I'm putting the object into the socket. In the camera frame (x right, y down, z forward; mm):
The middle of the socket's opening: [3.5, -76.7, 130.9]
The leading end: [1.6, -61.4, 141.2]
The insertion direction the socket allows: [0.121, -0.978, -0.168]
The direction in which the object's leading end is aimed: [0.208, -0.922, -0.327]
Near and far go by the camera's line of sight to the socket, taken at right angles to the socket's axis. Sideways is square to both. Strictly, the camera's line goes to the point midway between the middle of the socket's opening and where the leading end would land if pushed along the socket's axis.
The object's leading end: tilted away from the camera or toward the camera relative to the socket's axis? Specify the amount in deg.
10 deg toward

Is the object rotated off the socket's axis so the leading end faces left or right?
right

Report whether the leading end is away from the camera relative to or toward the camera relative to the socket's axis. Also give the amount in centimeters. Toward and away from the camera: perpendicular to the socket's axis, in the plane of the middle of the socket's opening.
0.76 cm away
